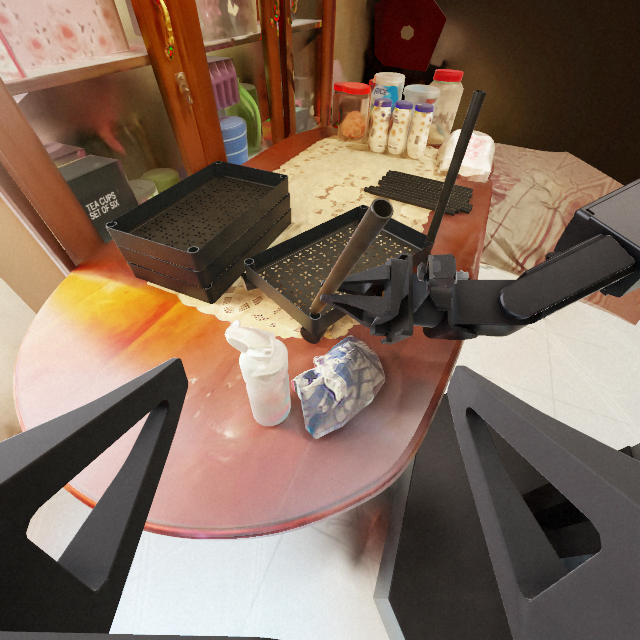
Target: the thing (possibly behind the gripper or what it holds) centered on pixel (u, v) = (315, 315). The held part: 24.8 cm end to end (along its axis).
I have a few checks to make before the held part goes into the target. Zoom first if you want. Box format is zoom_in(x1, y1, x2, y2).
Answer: zoom_in(260, 240, 360, 340)
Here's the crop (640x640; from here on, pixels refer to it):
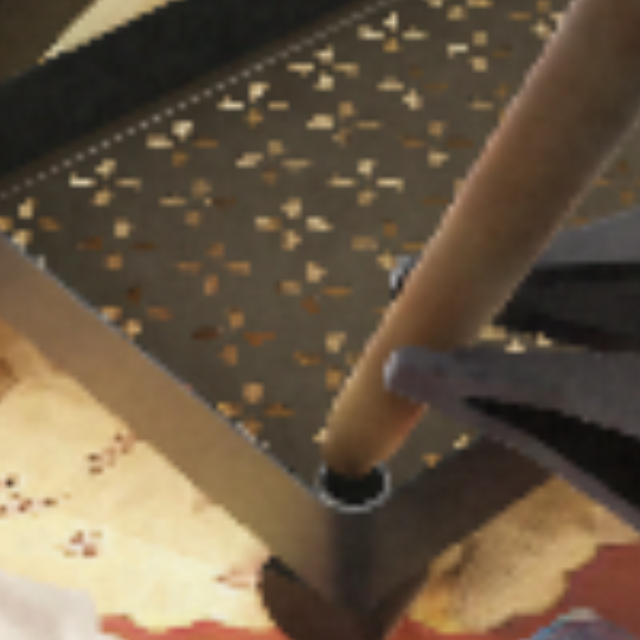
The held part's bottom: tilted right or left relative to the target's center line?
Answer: left
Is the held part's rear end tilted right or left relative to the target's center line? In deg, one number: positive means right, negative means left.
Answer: 11
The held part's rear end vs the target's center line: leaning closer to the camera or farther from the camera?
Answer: closer
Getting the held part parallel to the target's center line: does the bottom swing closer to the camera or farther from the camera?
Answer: closer
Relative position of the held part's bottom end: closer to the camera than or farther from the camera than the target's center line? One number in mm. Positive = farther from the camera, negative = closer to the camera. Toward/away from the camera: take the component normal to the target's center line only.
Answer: 7
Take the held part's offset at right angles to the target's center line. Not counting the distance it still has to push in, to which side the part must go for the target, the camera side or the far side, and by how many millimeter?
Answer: To the camera side, 7 mm.
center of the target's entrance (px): (353, 482)
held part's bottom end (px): (350, 449)
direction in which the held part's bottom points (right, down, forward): [-0.21, 0.25, 0.95]
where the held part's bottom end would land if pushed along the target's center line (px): (349, 460)
